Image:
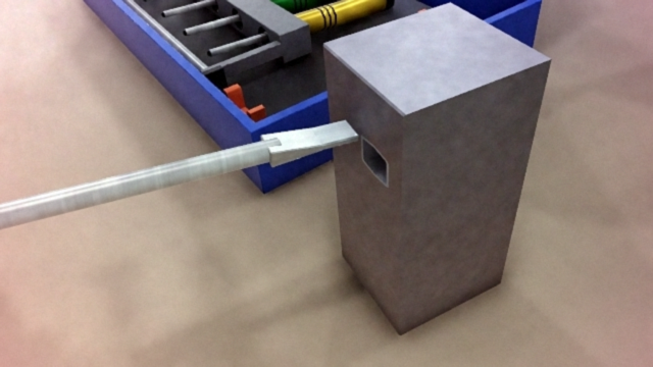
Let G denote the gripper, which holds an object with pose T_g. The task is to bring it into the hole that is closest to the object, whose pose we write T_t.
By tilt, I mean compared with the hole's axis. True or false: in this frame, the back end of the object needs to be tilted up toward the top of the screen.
False

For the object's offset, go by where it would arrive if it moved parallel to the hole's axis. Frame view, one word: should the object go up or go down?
down

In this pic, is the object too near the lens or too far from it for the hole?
Too far

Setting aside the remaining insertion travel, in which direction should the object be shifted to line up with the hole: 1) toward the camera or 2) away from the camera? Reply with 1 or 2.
1
